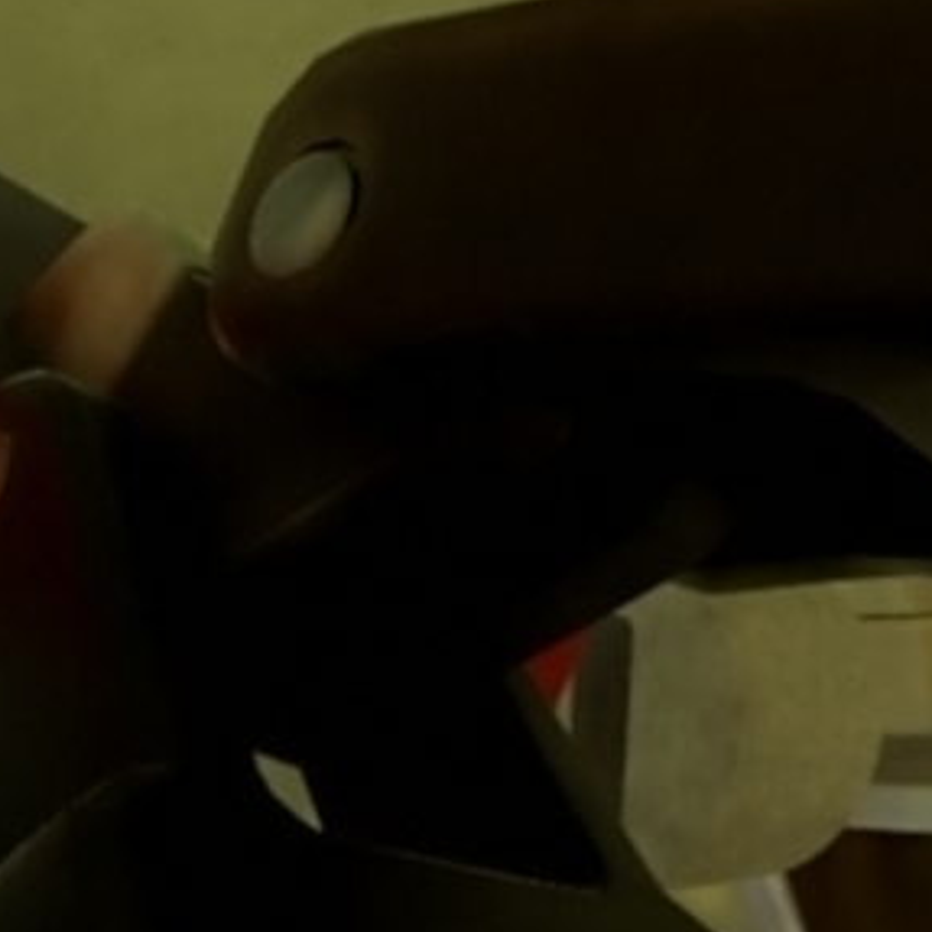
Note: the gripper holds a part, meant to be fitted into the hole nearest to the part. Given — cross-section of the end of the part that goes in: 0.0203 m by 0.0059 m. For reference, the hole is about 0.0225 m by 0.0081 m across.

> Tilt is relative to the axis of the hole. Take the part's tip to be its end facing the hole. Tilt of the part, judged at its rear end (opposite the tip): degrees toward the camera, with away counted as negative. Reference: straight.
7.1°

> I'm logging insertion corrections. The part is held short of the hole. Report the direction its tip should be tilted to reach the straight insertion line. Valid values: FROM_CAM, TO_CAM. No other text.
TO_CAM

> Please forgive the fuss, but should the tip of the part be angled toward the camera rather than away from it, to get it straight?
Yes

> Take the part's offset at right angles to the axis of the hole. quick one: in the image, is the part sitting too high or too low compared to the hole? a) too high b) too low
a

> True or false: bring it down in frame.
True

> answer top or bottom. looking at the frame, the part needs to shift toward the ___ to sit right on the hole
bottom

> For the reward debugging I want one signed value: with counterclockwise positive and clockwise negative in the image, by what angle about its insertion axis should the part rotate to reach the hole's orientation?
13.8°

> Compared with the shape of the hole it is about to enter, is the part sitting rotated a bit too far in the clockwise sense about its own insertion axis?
Yes

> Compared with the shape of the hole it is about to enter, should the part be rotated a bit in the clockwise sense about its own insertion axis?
No

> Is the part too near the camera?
Yes

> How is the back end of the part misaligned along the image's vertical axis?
Tilted up

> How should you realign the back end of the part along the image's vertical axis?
Tilt it down

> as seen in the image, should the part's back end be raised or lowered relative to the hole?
it should be lowered.
